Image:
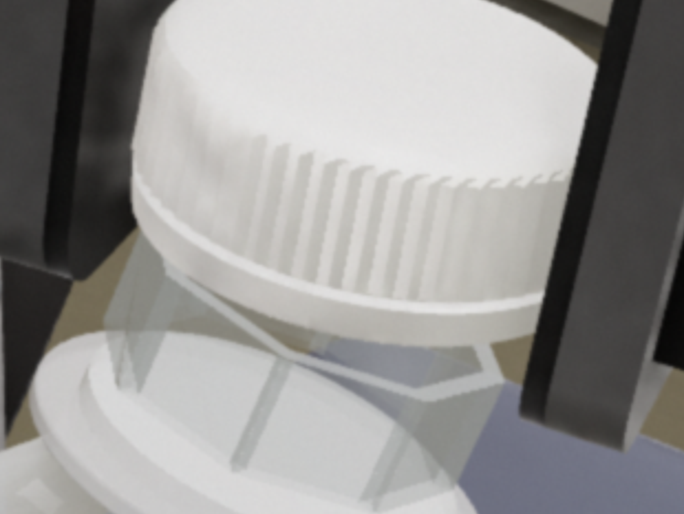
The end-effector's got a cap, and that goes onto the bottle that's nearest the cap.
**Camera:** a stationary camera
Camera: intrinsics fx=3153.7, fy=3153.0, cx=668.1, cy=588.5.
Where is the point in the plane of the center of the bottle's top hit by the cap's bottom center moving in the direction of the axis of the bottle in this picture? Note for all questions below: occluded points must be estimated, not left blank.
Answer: x=339, y=284

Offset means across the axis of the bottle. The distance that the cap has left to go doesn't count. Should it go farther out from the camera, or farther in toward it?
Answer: Farther in toward the camera, 3 mm.

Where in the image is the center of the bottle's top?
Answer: x=326, y=295

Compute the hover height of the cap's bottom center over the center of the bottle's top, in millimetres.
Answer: 4

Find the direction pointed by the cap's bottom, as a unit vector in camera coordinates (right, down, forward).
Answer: [-0.22, 0.83, 0.51]

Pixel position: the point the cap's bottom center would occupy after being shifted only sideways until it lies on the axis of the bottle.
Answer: x=349, y=244

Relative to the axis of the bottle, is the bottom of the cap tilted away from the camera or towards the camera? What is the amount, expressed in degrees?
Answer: 6° away

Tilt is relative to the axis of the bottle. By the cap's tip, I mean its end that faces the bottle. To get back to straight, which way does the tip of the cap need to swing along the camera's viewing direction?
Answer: Toward the camera

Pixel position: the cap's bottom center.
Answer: x=362, y=233

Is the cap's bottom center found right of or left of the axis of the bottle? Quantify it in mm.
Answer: 0 mm

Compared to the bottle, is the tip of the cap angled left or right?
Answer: Right.

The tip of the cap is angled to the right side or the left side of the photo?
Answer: It is angled to the right side.
